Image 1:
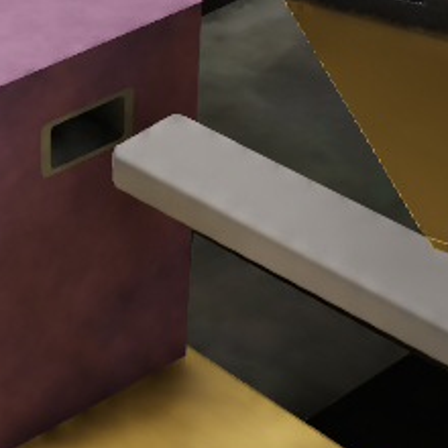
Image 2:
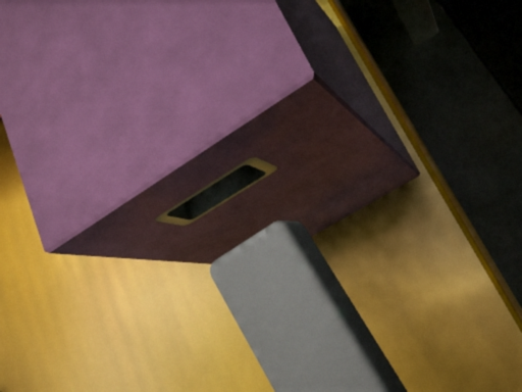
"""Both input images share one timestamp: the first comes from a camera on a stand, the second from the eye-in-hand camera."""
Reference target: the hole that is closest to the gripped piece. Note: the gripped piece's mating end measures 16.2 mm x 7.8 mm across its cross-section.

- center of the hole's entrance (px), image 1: [88, 132]
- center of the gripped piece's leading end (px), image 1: [139, 146]
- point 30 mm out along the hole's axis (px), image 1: [209, 203]
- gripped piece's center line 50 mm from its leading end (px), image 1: [378, 272]
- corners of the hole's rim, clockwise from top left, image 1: [50, 127], [125, 94], [124, 137], [50, 170]
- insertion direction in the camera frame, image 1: [-0.62, -0.41, 0.66]
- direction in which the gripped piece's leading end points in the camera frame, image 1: [-0.70, -0.41, 0.59]
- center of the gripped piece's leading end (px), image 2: [249, 240]
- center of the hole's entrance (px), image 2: [216, 193]
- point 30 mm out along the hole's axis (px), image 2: [289, 358]
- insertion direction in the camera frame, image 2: [-0.40, -0.86, 0.32]
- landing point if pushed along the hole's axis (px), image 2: [225, 186]
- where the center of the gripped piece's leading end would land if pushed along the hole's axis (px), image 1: [98, 123]
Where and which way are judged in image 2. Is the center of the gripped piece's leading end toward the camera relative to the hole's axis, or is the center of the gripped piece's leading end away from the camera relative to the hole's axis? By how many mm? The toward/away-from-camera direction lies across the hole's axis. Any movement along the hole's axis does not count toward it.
toward, 1.8 mm
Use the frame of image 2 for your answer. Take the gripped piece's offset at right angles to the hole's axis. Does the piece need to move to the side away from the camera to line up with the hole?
Yes
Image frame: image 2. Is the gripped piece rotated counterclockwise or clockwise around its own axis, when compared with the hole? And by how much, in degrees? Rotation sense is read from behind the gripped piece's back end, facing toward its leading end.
counterclockwise, 4.9°
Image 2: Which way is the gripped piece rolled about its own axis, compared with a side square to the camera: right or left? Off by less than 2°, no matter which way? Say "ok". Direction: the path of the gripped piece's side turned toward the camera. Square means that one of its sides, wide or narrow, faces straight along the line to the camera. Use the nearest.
left
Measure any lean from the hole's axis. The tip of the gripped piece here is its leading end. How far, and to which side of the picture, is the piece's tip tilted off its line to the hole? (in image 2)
5.8° to the left
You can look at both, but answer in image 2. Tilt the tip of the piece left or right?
Right
